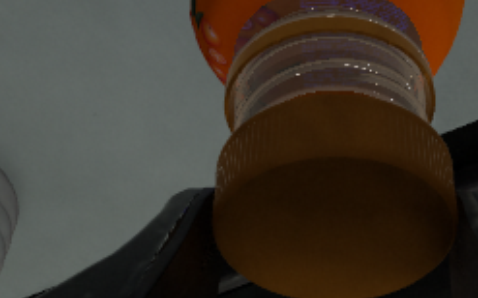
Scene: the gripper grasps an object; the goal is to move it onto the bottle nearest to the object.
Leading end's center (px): [334, 178]
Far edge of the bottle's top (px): [334, 212]
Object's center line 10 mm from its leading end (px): [335, 226]
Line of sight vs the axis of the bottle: 48°
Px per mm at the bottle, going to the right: 5.6
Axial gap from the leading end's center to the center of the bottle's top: 8.3 mm
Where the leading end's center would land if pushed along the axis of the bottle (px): [333, 141]

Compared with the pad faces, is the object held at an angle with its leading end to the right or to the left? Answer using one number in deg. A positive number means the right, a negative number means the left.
-1

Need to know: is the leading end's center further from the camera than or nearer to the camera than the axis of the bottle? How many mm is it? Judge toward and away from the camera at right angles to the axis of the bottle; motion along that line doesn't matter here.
Nearer, 3.1 mm
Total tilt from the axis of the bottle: 1°
